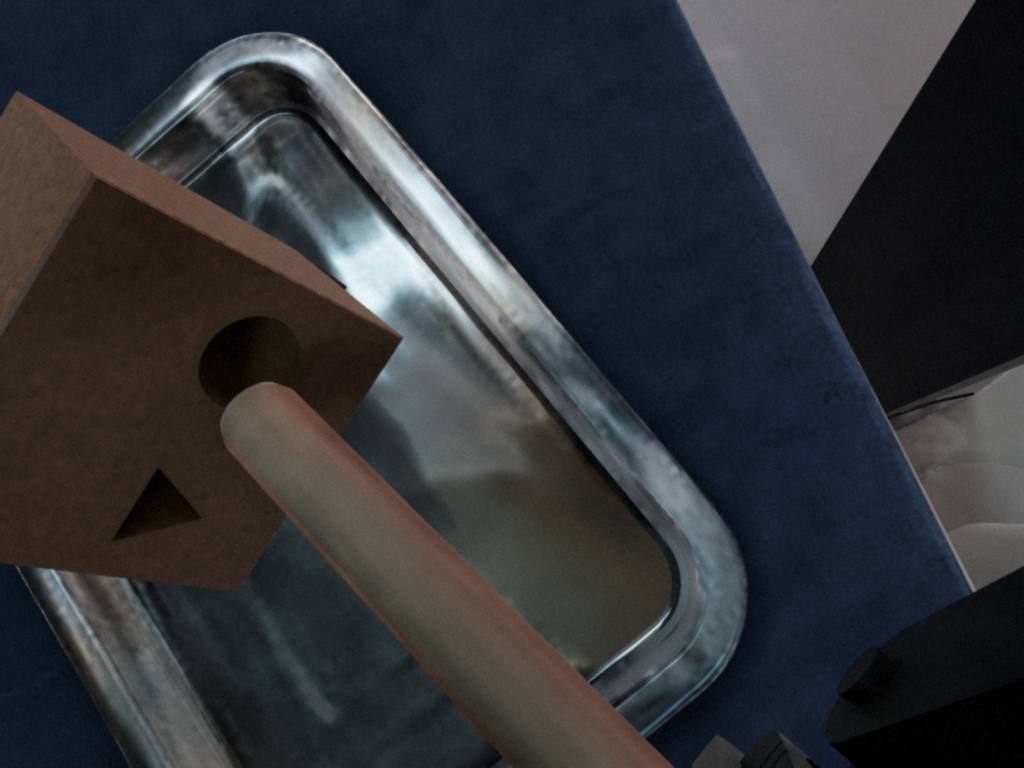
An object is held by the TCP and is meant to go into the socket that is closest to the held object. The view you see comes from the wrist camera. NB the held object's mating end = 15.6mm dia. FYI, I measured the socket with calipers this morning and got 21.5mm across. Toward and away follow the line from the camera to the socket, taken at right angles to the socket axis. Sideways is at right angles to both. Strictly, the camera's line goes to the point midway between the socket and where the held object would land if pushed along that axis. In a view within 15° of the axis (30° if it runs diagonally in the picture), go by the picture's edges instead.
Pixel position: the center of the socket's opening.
[251, 363]
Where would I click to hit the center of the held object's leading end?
[247, 405]
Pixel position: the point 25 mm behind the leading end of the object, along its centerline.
[328, 490]
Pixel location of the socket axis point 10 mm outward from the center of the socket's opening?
[271, 386]
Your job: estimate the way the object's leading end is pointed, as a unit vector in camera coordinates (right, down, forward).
[-0.70, -0.57, 0.43]
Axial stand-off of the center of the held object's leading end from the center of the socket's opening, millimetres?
17.4 mm
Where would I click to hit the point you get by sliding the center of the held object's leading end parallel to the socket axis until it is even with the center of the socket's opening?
[212, 363]
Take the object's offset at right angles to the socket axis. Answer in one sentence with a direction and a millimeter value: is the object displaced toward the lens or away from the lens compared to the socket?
It is displaced 5.9 mm toward the lens.
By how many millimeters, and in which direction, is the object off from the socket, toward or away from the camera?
5.9 mm toward the camera
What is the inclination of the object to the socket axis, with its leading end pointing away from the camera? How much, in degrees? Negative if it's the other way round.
-14
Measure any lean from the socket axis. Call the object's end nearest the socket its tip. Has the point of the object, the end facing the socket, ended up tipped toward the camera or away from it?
Toward the camera
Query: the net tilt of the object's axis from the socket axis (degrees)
14
